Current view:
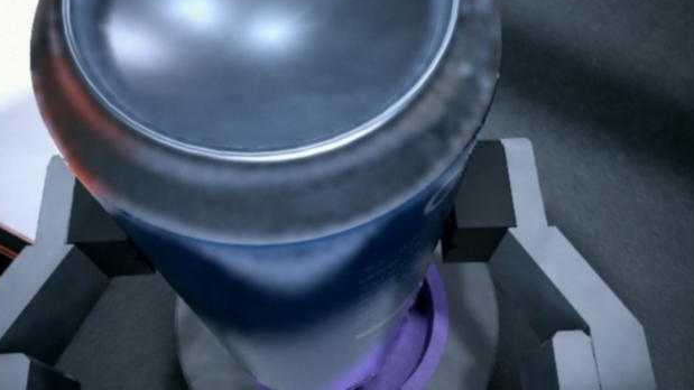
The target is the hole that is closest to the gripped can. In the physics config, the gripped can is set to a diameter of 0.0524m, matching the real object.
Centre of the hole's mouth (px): (340, 309)
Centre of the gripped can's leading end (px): (314, 303)
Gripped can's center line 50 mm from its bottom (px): (304, 246)
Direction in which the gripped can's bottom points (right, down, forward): [-0.01, 0.40, 0.92]
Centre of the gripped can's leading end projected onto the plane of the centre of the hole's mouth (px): (312, 313)
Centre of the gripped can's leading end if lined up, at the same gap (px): (344, 299)

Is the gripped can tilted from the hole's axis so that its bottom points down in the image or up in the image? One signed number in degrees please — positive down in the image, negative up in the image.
+1

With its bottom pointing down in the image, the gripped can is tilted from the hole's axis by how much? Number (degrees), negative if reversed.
+1

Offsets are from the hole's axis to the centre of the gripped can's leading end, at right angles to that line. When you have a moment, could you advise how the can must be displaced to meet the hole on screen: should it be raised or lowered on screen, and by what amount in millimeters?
Raised, 1.6 mm

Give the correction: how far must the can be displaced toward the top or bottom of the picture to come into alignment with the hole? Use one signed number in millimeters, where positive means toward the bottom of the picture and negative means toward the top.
-1.6 mm

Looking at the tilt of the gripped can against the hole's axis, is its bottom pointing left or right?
Right

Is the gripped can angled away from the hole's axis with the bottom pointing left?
No
